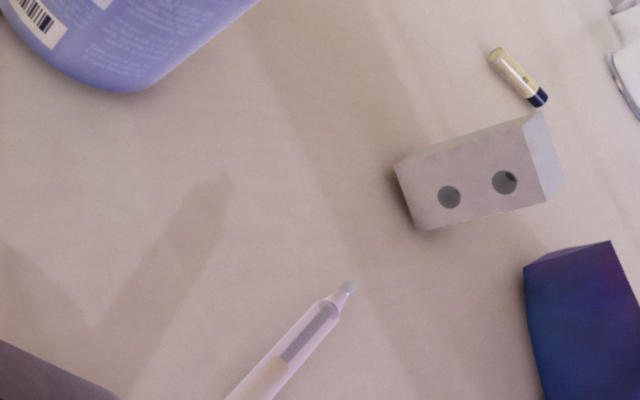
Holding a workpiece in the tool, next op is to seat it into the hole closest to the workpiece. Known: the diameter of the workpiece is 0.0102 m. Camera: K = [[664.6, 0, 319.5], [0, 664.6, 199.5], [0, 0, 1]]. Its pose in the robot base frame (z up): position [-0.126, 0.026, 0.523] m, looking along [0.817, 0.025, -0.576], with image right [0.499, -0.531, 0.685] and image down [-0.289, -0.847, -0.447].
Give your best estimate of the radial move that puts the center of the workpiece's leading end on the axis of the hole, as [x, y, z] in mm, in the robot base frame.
[0.0, 0.8, -4.9]
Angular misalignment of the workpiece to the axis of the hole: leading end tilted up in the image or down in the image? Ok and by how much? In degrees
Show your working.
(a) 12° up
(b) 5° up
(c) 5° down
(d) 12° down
Leading end at (349, 286)
50 mm back along its center line: (268, 376)
If it were straight, that would be at (272, 352)
The difference has a component of 28.4 px down in the image
At about 2.85 px/mm, that's 28.4 / 2.85 = 10.0 mm
Its back end leans asin(10.0 / 50) = 12° that way, so its leading end points up in the image
=> a
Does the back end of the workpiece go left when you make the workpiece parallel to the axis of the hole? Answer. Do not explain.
no
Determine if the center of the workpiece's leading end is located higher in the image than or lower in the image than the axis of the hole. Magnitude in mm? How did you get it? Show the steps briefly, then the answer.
Leading end at (349, 286), hole at (448, 197)
Gap along the axis ≈ 117.6 mm
Pushed straight in, it lands at (457, 194)
Its miss has a component of 4.5 px up in the image
Scale that way ≈ 1.87 px/mm
Offset = 4.5 / 1.87 = 2.4 mm
=> 2.4 mm higher
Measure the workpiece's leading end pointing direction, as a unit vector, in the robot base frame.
[0.98, 0.13, 0.16]
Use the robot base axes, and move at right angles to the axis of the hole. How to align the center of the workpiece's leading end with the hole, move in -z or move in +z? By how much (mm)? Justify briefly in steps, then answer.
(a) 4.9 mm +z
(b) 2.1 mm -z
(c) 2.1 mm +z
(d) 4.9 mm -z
Move right ≈ -4.4 mm, along [0.00, -0.61, 0.79]
Move down in the image ≈ 2.4 mm, along [0.00, -0.79, -0.61]
z: -4.4 × 0.79 + 2.4 × -0.61 = -4.9 mm
=> d
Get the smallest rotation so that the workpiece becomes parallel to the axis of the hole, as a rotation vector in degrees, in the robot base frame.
[0, 9, -7]
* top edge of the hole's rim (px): (449, 185)
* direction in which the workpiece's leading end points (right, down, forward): [0.53, -0.46, 0.71]
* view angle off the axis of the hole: 26°
